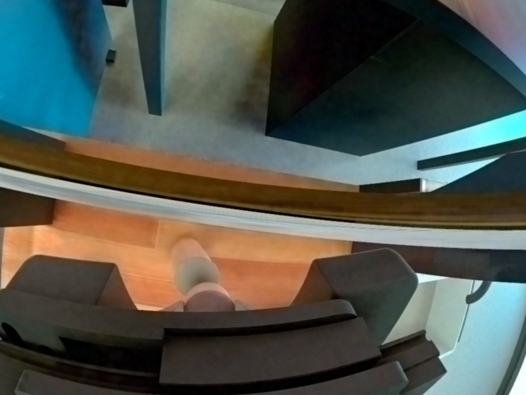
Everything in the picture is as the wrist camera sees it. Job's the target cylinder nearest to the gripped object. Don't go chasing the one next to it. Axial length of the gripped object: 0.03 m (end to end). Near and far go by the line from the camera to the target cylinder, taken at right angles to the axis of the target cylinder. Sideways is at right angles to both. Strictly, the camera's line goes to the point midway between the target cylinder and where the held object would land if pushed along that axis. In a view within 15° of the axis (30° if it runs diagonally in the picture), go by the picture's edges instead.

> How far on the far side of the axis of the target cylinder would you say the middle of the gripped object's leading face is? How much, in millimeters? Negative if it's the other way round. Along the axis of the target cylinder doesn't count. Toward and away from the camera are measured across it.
15.8
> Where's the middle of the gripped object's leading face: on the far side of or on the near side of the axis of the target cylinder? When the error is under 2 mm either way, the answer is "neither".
Far side
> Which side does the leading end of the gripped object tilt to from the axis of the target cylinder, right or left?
Right
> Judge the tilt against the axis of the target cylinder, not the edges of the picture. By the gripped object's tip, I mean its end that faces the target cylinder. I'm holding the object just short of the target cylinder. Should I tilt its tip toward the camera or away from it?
Toward the camera.
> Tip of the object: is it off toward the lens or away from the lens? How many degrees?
Away from the lens, 11°
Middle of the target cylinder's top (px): [197, 278]
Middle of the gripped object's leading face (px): [207, 304]
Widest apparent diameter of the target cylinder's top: 45 px
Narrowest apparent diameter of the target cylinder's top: 42 px
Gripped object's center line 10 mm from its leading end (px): [208, 307]
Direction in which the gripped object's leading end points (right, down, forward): [-0.04, 0.31, 0.95]
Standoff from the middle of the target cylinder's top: 9.3 mm
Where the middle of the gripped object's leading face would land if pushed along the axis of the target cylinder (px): [205, 299]
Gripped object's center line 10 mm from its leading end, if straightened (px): [210, 309]
